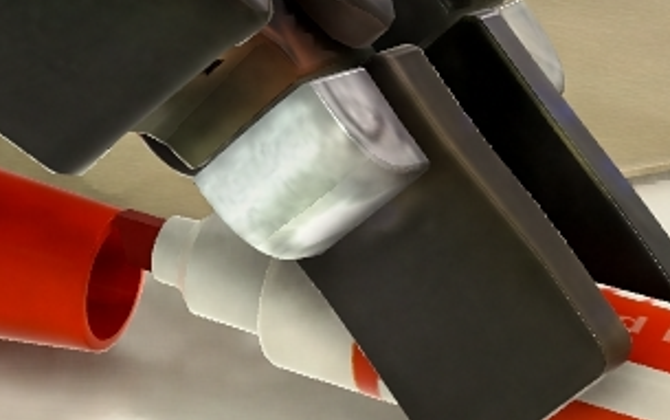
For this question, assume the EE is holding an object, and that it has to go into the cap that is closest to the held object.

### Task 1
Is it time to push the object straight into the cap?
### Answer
Not yet. Swing the object's rear end 3° up in the image, pivoting on its leading end. Move the object 5.8 mm down in the image and 2.7 mm away from the camera. Then guide it straight in.

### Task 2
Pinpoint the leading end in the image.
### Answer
(119,225)

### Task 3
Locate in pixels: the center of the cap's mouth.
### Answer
(114,282)

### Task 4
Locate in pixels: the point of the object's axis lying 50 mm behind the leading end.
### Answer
(568,356)

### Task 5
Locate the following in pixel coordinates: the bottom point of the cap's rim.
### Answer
(100,339)

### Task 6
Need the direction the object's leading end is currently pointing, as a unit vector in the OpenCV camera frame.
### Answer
[-0.88, -0.28, 0.40]

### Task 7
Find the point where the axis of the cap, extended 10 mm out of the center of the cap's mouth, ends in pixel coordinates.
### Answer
(201,303)

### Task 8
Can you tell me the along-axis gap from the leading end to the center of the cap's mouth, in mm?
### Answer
0.4 mm

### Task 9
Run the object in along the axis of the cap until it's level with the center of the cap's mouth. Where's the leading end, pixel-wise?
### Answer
(116,224)
